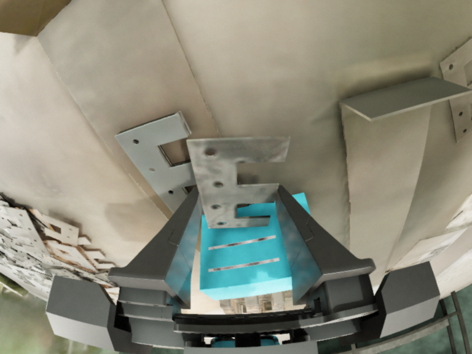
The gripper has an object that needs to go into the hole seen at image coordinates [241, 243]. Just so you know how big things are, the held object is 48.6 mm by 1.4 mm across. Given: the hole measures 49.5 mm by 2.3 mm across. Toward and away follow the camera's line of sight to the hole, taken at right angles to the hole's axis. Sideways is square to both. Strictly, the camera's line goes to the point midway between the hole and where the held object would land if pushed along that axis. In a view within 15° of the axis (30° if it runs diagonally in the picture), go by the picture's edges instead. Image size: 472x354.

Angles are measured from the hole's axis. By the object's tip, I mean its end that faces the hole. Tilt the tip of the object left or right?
Right
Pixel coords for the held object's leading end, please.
(238, 226)
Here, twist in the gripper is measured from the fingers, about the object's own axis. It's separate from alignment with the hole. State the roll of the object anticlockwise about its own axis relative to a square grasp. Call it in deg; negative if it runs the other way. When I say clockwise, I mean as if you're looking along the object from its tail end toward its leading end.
1
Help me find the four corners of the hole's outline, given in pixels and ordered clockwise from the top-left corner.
(213, 246), (270, 236), (270, 238), (213, 249)
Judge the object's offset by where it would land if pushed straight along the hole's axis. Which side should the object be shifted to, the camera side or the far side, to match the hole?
The camera side, 8 mm.
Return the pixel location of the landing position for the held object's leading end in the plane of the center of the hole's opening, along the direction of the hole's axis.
(241, 233)
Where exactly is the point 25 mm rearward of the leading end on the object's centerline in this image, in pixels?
(238, 213)
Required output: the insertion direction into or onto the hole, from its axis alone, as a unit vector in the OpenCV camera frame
[0.28, 0.65, 0.70]
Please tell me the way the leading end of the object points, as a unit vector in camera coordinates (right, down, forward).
[0.00, 0.57, 0.82]
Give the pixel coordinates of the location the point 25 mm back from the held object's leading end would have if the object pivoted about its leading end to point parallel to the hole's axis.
(228, 210)
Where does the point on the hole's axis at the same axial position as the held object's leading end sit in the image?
(237, 237)
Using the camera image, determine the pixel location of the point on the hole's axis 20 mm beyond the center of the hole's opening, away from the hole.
(234, 231)
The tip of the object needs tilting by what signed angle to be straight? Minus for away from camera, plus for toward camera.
+14°
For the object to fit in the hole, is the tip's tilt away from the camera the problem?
Yes
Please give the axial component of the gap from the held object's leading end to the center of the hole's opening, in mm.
11
